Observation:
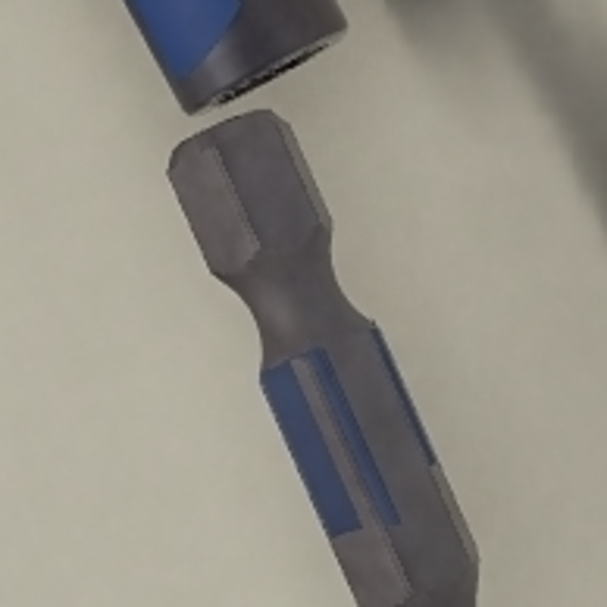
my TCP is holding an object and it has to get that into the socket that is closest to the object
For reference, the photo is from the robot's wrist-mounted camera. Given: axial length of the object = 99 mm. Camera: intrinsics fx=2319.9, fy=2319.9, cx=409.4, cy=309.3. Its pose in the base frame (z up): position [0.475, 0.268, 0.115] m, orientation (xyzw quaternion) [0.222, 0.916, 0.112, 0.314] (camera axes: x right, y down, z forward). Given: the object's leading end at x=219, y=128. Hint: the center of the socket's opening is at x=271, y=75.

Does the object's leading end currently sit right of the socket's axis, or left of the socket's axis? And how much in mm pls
Left, 3.7 mm
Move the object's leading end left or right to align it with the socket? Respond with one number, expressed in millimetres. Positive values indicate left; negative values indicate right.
-3.7
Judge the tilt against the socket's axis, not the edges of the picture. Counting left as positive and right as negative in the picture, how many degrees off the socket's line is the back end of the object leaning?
5°
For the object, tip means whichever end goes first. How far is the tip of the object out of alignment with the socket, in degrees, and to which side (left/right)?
5 degrees, right
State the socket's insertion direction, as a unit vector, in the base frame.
[0.00, -1.00, 0.00]
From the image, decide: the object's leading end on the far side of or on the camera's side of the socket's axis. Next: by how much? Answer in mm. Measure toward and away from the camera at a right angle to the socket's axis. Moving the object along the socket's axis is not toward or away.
Unclear from this view: somewhere between 14.0 mm to the camera's side and 0.0 mm. A closer look or another angle would help.
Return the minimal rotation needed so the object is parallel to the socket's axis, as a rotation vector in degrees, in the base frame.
[-6, 0, 1]
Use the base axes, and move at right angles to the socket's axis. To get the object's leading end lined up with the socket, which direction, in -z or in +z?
-z
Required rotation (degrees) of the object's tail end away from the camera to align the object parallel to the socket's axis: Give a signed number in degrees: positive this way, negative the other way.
4
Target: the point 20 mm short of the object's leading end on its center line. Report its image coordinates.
x=377, y=485
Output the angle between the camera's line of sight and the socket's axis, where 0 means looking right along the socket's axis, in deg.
87 degrees
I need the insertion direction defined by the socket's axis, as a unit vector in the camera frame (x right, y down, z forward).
[-0.47, -0.88, -0.06]
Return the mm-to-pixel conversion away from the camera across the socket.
1.0
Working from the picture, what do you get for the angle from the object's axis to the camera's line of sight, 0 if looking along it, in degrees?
83 degrees
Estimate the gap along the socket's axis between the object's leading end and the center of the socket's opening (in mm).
1.6 mm
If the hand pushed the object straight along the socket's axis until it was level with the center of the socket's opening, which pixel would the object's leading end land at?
x=204, y=100
